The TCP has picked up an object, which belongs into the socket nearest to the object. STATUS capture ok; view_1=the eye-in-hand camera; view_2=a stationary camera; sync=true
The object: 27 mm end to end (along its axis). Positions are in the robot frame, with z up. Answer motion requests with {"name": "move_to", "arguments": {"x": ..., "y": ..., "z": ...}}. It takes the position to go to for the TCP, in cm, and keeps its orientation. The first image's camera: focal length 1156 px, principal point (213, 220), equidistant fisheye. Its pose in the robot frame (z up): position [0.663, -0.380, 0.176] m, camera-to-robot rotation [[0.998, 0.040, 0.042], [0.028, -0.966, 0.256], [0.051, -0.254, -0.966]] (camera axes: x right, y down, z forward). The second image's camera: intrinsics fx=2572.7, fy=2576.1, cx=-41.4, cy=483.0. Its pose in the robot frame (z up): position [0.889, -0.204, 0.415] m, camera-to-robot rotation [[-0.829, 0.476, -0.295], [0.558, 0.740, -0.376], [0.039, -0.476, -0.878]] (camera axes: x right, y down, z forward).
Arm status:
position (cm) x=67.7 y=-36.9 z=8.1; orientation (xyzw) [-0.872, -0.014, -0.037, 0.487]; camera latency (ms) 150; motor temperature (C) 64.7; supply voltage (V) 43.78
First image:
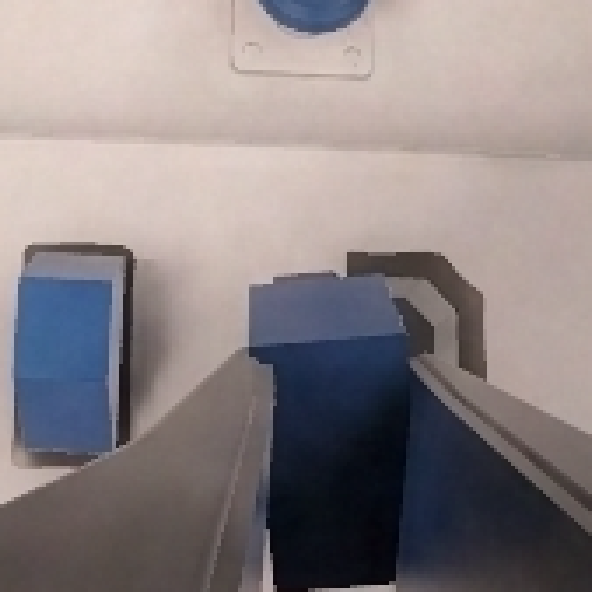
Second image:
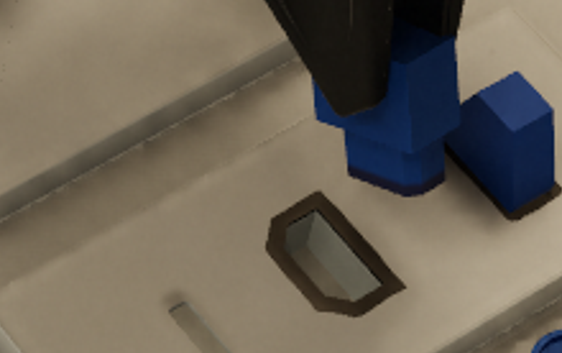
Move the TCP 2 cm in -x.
{"name": "move_to", "arguments": {"x": 65.7, "y": -36.9, "z": 8.1}}
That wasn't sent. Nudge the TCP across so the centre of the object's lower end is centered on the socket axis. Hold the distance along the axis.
{"name": "move_to", "arguments": {"x": 68.9, "y": -36.7, "z": 8.1}}
